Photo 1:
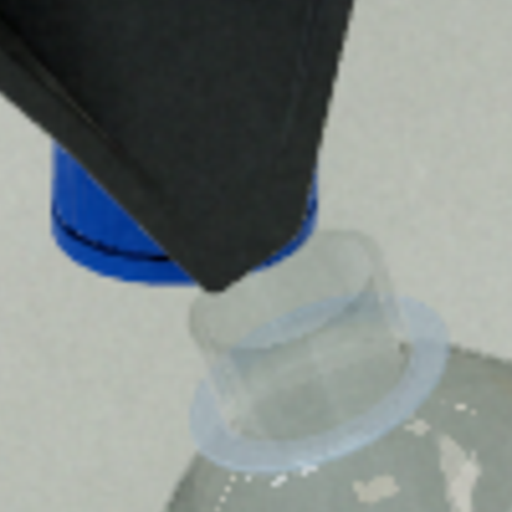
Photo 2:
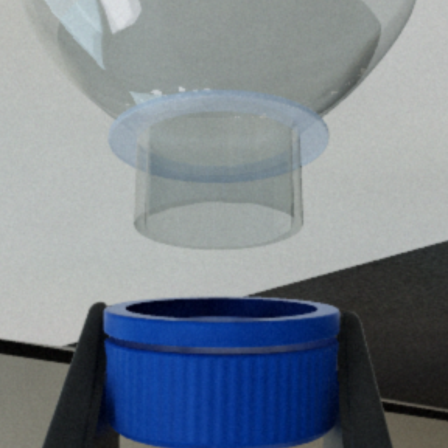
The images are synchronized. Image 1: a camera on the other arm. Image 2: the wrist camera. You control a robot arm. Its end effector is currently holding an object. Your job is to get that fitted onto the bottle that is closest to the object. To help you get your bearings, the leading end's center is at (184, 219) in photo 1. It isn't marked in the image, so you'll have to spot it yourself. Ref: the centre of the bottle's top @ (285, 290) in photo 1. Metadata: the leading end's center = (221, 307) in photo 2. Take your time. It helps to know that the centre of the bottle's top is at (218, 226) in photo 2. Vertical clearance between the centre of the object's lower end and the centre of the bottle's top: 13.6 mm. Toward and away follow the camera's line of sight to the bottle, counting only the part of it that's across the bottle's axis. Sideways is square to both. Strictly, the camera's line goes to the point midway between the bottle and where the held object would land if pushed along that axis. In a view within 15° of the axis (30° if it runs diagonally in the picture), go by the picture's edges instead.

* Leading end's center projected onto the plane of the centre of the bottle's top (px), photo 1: (221, 315)
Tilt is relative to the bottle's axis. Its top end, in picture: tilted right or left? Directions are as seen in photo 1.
right
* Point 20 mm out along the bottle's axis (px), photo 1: (233, 147)
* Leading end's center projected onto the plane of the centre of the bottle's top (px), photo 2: (220, 208)
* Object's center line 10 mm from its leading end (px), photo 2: (221, 384)
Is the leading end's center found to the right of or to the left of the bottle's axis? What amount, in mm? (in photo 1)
7.8 mm left
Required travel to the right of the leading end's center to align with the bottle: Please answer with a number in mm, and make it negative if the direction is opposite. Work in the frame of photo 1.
7.8
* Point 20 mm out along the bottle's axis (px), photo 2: (219, 366)
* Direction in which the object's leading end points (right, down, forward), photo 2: [0.00, -1.00, -0.02]
